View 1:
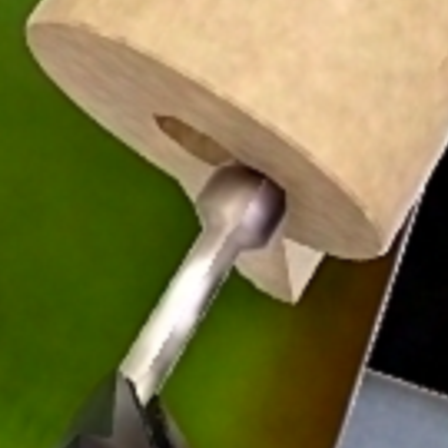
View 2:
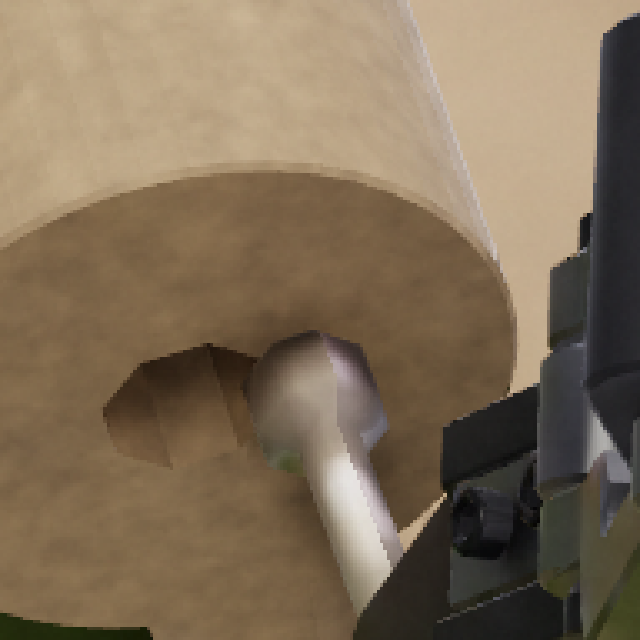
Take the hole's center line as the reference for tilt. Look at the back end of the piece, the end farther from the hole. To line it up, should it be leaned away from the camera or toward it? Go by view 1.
Away

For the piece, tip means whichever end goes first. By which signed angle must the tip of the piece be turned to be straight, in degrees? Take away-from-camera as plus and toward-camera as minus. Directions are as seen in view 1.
-4°

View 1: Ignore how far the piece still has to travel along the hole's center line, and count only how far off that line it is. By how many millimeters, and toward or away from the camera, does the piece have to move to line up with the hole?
4 mm away from the camera.

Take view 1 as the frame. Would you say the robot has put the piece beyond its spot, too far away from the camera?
No

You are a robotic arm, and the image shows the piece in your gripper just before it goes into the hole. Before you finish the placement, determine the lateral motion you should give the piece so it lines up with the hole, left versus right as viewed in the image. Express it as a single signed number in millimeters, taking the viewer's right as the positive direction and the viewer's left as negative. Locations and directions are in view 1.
-9 mm

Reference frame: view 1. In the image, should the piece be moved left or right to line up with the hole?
Left

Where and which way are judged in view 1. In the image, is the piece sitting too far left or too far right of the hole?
Right
